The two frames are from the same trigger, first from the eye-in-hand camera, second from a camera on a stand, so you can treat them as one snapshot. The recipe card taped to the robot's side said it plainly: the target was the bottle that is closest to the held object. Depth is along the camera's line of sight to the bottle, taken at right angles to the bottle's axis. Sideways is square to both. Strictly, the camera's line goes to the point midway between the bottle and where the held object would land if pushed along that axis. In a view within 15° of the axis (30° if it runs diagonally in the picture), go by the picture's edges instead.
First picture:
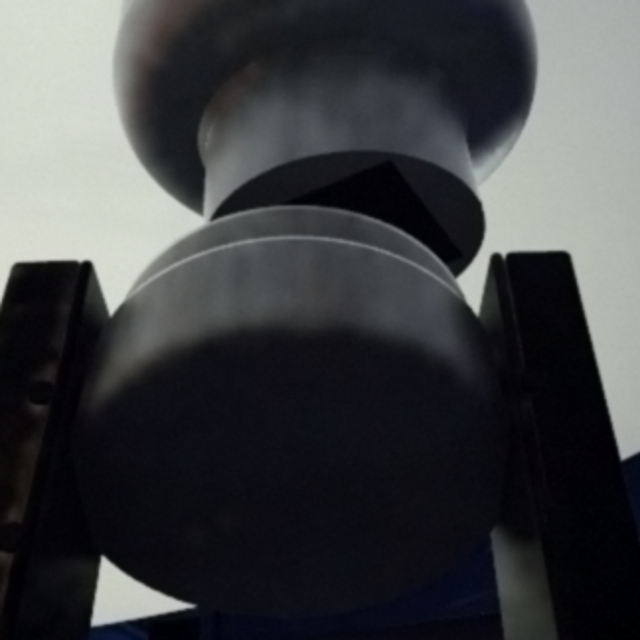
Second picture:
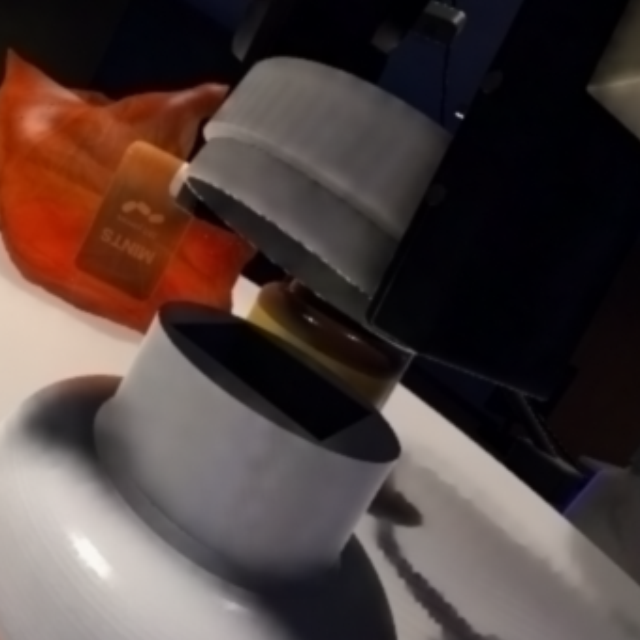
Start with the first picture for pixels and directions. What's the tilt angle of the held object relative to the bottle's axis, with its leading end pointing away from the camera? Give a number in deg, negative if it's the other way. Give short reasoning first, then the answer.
If it were straight, the held object would be seen about 60° from end-on
It's seen about 45° from end-on
Its tail end leans 60 - 45 = 15° toward the camera, so its leading end points away from the camera
=> 15
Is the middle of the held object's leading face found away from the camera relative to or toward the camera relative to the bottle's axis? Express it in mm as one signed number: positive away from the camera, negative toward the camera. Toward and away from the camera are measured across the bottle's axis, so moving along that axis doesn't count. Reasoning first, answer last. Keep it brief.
The first picture: leading end at (296, 348), bottle at (346, 245)
The second picture: leading end at (292, 260), bottle at (274, 368)
Let g be the gap along the axis, d the offset away from the first picture's camera, and s the offset to the right in the first picture
s ≈ -6.2 mm
In the first picture it looks 9.9 mm out along the axis: 0.81 g + 0.58 d + 0.02 s = 9.9
In the second picture it looks 12.9 mm out along the axis: 0.96 g - 0.2 d - 0.19 s = 12.9
Solving: g = 12.2 mm, d = 0.2 mm
=> 0.2
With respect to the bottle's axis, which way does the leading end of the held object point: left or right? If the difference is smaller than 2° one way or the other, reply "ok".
Right
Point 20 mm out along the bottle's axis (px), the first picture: (364, 412)
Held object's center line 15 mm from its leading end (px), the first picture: (294, 472)
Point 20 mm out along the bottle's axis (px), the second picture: (355, 224)
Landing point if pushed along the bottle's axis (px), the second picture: (248, 342)
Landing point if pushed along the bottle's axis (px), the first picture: (291, 250)
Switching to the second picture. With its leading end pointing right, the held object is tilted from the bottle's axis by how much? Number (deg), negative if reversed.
-9
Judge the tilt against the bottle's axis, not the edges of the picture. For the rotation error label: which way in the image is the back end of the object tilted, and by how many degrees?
Right, 9°
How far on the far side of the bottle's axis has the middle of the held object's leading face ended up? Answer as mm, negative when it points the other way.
4.3
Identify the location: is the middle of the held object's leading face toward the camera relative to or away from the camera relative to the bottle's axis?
Away
